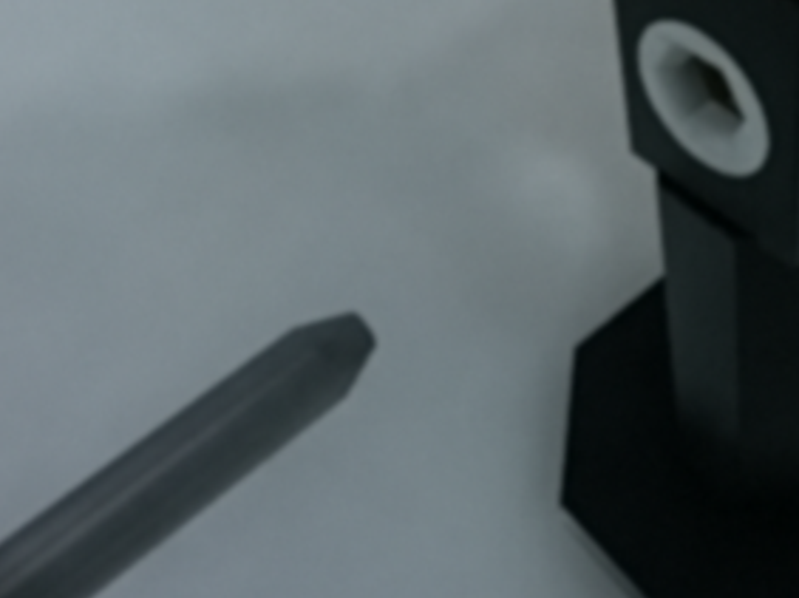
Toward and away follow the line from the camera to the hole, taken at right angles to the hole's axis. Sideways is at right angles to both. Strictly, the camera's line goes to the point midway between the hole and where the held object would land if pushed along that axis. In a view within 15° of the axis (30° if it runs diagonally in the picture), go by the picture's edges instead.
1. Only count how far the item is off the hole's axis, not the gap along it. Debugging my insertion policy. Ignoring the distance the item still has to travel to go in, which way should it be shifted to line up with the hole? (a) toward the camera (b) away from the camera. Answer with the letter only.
a
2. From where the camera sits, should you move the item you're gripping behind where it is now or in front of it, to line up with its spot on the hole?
In front
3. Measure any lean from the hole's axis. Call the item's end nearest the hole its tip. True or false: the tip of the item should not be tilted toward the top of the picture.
True
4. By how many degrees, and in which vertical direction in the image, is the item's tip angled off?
2° up
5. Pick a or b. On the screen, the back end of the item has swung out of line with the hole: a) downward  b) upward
a
